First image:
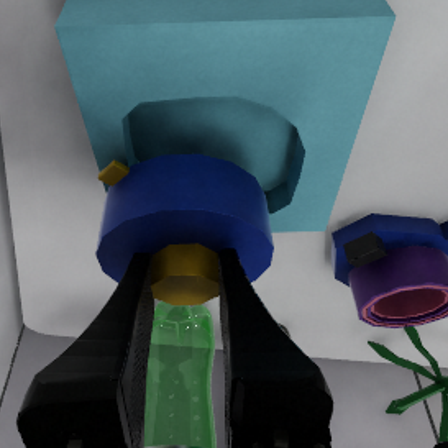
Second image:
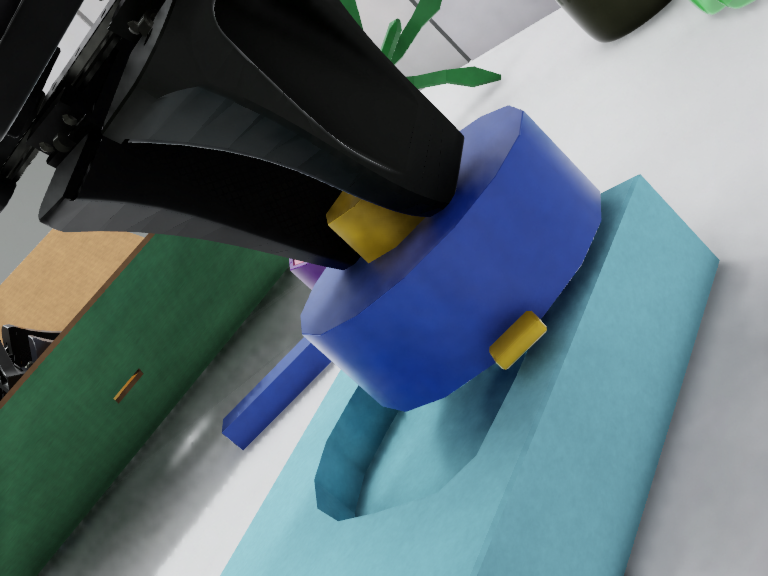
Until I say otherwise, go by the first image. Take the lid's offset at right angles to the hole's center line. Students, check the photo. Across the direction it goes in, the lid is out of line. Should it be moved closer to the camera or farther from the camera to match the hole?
Closer
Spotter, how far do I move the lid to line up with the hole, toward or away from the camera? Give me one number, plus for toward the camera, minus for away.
+23.5 mm
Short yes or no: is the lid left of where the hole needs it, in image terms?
Yes
